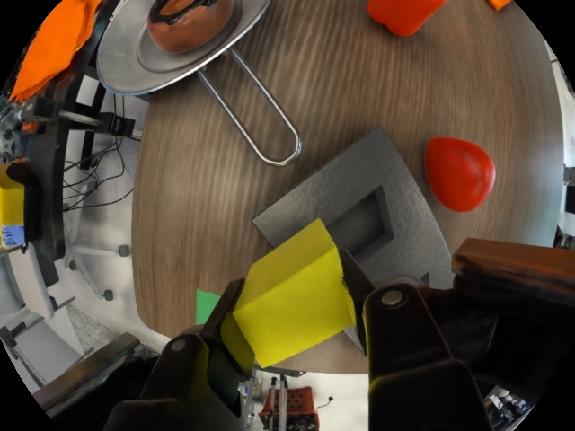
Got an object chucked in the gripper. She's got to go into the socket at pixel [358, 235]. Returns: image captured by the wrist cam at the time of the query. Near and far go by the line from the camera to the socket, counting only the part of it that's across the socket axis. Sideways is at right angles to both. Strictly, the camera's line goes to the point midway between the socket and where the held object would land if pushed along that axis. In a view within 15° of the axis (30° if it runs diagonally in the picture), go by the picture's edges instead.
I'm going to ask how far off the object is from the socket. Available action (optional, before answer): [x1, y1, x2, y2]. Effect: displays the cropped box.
[120, 70, 460, 410]
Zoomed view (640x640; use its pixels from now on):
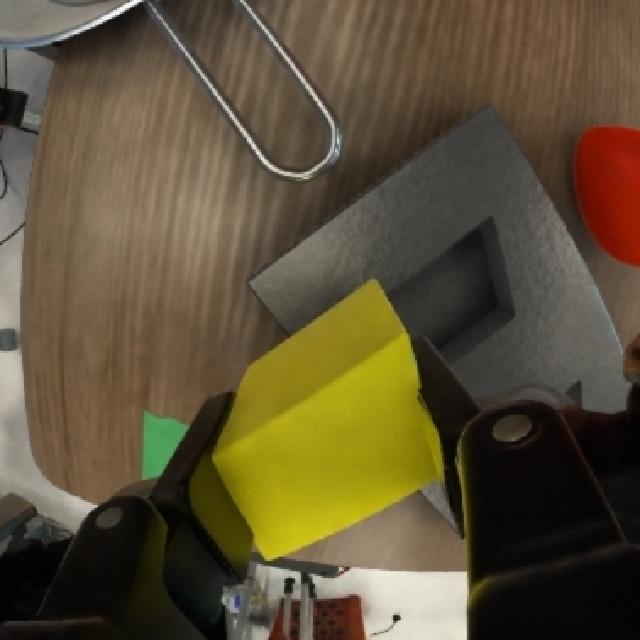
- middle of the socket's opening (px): [448, 310]
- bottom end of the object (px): [326, 373]
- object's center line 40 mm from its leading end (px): [325, 472]
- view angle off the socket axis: 22 degrees
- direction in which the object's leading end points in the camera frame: [0.03, -0.19, 0.98]
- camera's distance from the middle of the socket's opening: 11.2 cm
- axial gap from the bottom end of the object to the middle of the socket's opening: 9.0 mm
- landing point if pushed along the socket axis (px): [326, 360]
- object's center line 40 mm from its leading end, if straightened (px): [325, 468]

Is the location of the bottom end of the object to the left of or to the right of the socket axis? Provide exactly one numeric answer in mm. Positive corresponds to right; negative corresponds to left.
-35.9

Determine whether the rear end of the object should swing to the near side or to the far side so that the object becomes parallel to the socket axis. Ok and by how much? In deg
near side, 1 degree
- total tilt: 1 degree
